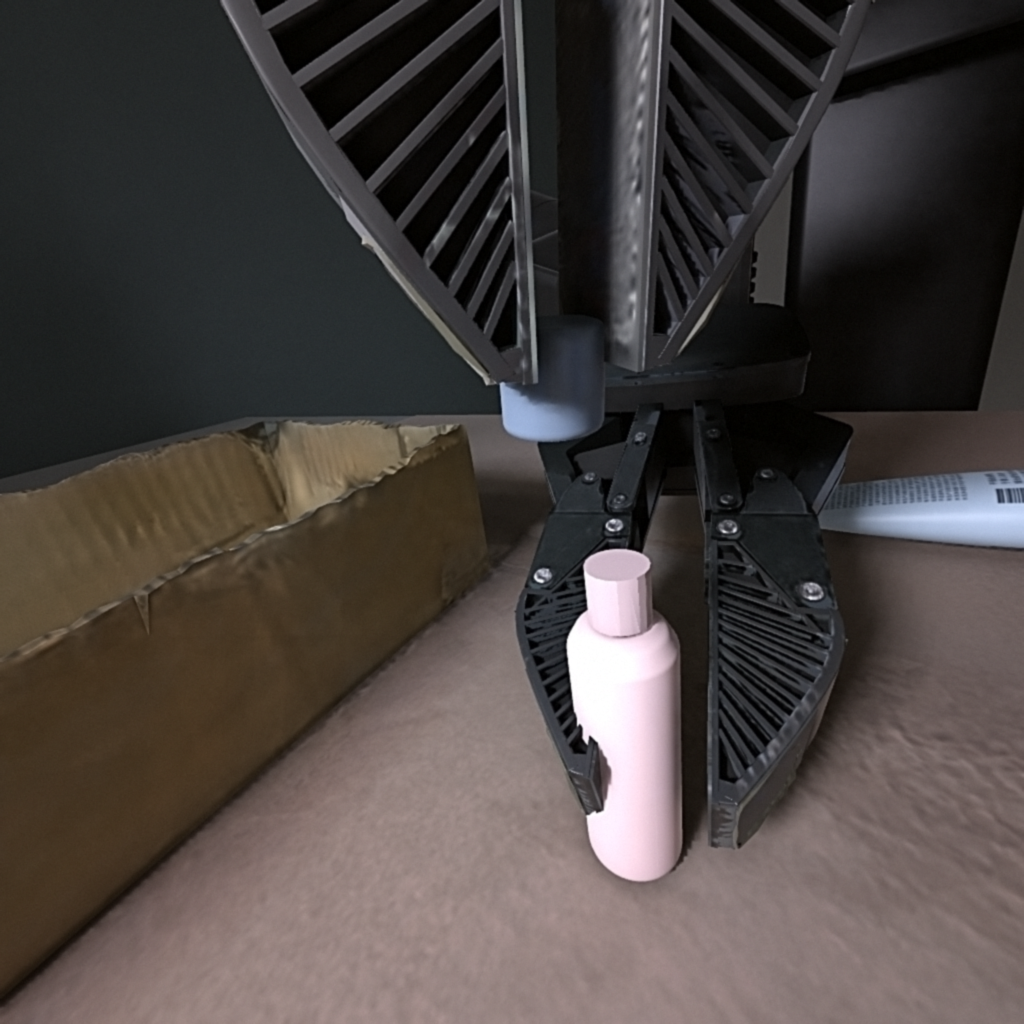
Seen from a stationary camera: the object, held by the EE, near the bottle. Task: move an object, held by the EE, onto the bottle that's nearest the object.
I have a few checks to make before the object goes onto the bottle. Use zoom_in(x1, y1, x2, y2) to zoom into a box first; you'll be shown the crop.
zoom_in(290, 230, 780, 720)
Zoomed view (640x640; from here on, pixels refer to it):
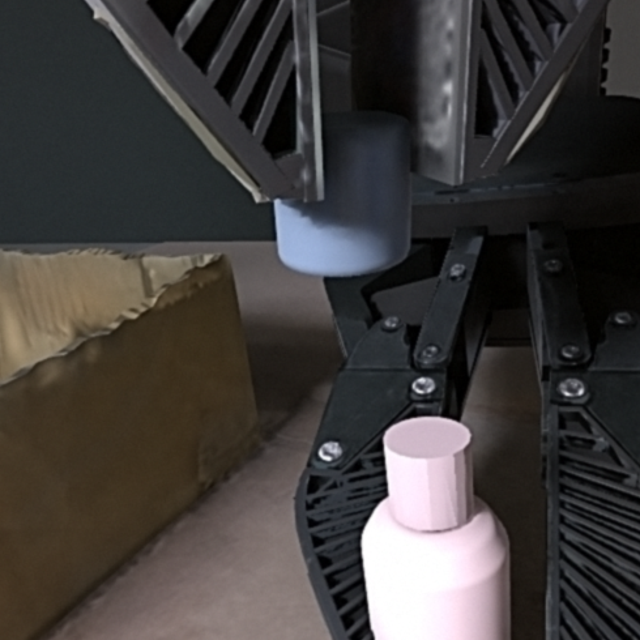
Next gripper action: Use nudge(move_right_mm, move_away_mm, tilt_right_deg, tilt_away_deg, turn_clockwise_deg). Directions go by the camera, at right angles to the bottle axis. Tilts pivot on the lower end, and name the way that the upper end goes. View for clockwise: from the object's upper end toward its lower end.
nudge(8.3, 2.8, -4, 6, 0)
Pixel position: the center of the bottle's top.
(426, 436)
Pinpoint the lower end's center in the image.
(343, 256)
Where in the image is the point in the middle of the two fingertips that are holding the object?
(341, 174)
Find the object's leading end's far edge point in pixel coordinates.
(345, 236)
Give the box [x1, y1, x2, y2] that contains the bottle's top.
[383, 416, 470, 458]
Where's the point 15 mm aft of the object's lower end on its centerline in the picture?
(339, 119)
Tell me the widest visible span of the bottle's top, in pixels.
87 px
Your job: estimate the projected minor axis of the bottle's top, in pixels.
42 px
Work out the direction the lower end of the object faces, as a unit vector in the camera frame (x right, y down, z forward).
[0.07, 0.87, 0.48]
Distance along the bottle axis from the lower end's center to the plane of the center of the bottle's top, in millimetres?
26 mm
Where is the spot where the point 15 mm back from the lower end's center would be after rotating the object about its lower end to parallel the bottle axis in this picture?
(329, 119)
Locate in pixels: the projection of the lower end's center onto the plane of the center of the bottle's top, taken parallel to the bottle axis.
(364, 450)
